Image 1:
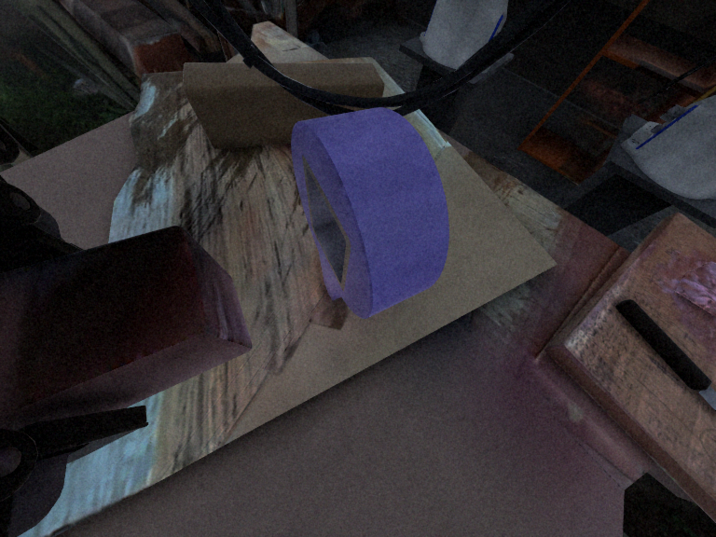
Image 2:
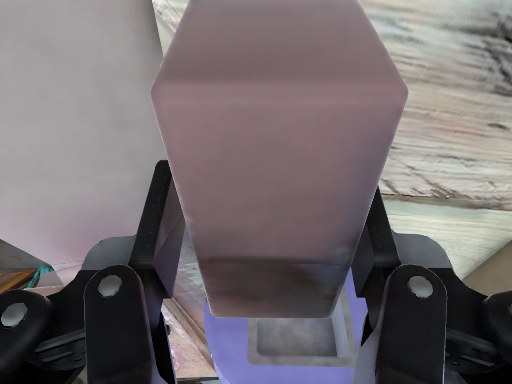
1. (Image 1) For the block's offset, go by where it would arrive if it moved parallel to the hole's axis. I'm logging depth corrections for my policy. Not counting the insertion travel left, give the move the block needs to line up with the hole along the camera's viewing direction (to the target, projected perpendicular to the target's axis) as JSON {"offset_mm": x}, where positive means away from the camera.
{"offset_mm": 14}
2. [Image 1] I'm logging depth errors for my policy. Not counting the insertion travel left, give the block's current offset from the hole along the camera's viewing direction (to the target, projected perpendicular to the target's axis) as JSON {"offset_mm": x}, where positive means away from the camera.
{"offset_mm": -14}
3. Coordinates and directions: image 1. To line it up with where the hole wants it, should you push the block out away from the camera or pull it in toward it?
Push out
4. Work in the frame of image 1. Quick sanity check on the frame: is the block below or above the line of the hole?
Below
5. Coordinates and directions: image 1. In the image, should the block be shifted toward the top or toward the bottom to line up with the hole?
Toward the top
